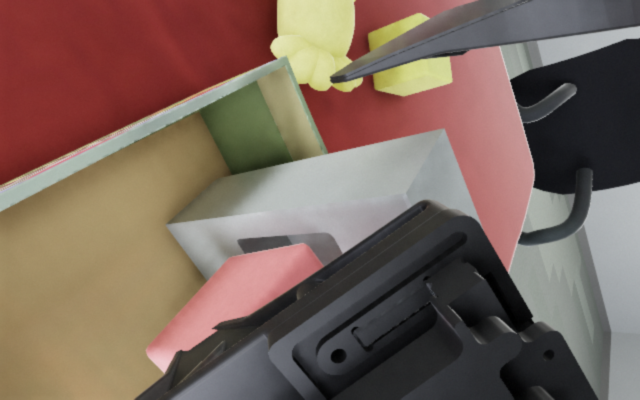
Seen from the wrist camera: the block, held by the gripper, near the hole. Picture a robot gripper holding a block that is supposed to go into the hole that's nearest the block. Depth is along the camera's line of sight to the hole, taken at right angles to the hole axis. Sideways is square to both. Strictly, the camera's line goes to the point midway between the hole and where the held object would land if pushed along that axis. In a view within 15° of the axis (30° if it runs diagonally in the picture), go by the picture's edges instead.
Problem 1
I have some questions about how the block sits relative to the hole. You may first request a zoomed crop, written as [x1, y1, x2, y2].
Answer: [200, 90, 500, 390]
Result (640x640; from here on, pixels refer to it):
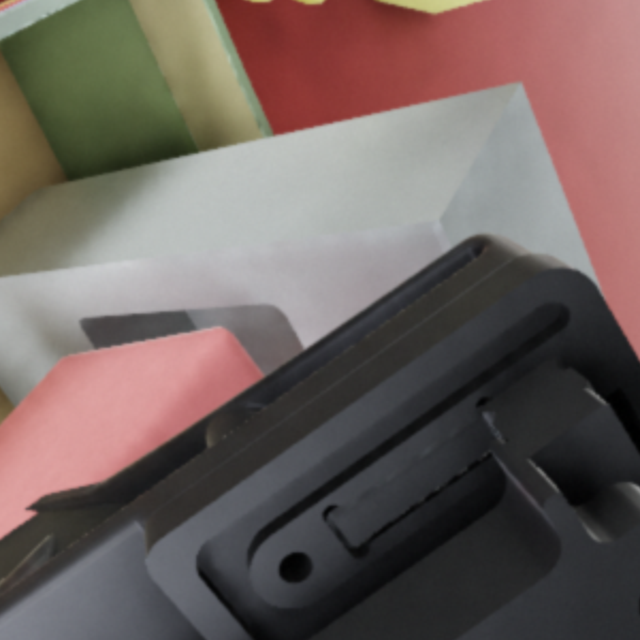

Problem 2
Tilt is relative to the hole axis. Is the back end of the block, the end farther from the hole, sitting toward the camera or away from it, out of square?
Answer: Away from it

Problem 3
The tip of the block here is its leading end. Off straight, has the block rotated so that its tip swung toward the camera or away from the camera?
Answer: Toward the camera

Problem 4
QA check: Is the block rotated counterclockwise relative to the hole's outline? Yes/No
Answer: Yes

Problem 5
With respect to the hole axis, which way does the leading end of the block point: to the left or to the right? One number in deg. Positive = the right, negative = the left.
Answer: 1.2

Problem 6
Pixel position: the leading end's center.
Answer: [218, 439]

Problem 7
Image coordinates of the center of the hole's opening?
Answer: [233, 417]

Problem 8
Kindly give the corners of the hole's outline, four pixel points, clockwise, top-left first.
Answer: [74, 318], [278, 302], [402, 523], [199, 502]

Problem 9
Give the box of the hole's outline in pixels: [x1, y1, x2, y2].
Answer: [74, 302, 402, 523]

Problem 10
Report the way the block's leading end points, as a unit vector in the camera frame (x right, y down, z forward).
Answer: [0.50, -0.60, 0.62]

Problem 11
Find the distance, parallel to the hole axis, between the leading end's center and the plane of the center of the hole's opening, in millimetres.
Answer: 7.4 mm

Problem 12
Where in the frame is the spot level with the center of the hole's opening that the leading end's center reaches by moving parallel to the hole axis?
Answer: [234, 415]
